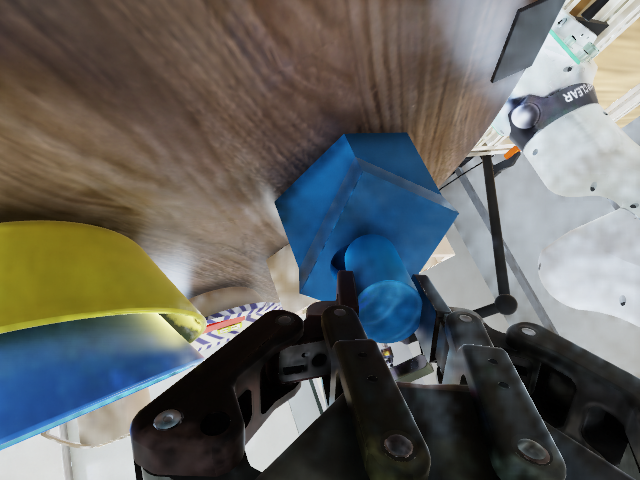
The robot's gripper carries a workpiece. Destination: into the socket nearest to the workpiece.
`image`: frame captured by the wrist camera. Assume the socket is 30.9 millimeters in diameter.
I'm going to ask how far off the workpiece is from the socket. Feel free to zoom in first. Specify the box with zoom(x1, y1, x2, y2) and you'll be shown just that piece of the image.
zoom(260, 150, 460, 350)
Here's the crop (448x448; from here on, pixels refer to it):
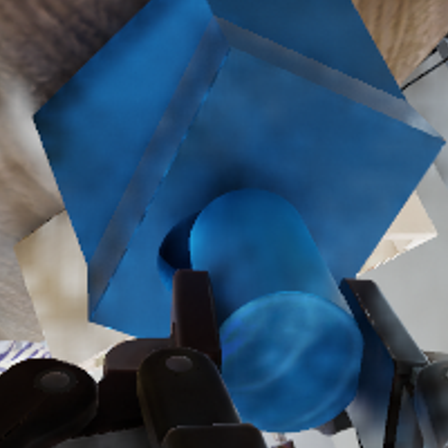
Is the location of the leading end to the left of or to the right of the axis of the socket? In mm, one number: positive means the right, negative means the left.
9.0
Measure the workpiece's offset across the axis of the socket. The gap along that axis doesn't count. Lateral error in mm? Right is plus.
9.0 mm
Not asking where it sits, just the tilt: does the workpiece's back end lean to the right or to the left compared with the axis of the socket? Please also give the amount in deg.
Left, 1°
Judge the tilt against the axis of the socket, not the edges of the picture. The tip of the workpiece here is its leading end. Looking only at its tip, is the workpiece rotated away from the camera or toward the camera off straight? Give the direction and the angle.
Away from the camera, 9°
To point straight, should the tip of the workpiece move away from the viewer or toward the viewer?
toward
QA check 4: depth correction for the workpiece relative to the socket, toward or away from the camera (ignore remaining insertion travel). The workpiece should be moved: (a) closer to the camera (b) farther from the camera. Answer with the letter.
b
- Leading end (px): (248, 243)
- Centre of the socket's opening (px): (216, 260)
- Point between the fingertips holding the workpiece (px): (268, 316)
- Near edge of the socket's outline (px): (200, 211)
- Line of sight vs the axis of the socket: 33°
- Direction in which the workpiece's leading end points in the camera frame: [0.01, -0.32, 0.95]
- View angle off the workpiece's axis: 23°
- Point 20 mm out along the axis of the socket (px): (228, 304)
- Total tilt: 9°
